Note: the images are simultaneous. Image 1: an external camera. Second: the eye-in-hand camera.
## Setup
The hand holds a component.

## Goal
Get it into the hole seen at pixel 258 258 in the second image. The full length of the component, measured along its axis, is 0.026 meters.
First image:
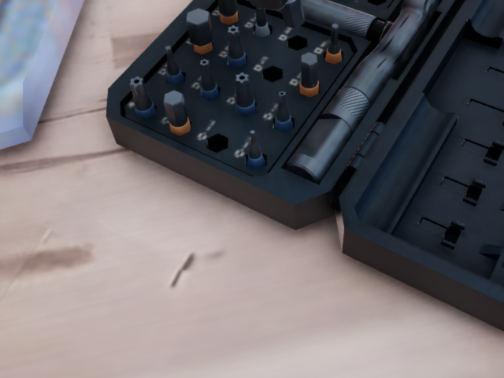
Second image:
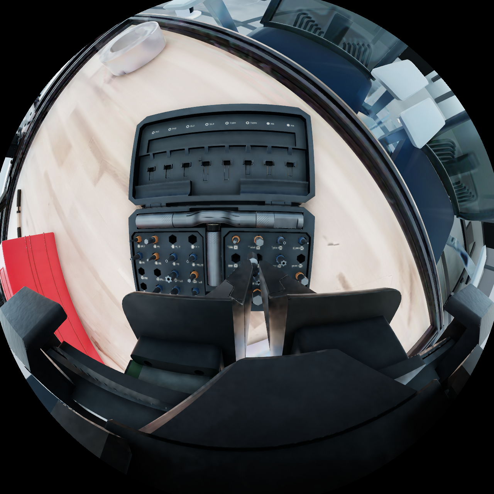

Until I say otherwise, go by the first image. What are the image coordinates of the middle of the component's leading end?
x=295, y=22
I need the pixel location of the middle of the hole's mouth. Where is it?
x=272, y=74
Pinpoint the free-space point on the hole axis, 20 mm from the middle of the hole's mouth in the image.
x=269, y=31
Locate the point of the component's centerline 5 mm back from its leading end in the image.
x=292, y=10
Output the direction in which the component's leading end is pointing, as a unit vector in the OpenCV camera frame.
[0.26, 0.61, 0.75]
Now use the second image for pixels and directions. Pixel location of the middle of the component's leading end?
x=251, y=256
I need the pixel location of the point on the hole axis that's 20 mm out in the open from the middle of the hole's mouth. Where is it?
x=259, y=264
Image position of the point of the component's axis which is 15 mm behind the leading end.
x=253, y=266
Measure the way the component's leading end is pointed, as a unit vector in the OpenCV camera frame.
[-0.03, -0.36, 0.93]
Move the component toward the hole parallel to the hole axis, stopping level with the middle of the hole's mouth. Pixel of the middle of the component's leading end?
x=251, y=250
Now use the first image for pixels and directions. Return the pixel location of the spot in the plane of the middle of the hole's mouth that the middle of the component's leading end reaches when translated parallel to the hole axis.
x=296, y=70
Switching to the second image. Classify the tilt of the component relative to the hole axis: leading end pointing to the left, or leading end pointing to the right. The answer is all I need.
Left
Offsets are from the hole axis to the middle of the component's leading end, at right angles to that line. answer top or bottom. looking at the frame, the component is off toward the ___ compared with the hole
top
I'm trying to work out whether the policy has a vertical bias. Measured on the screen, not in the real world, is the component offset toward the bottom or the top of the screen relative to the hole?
Top
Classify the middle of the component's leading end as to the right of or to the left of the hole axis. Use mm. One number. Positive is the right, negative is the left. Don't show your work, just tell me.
-5.6
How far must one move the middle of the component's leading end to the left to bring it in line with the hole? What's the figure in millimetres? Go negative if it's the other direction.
-5.6
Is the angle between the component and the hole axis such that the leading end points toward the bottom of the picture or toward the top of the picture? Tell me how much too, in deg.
12° up
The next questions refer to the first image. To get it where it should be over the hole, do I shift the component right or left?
left
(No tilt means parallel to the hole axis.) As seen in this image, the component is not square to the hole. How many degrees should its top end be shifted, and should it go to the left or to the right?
11 degrees, to the right
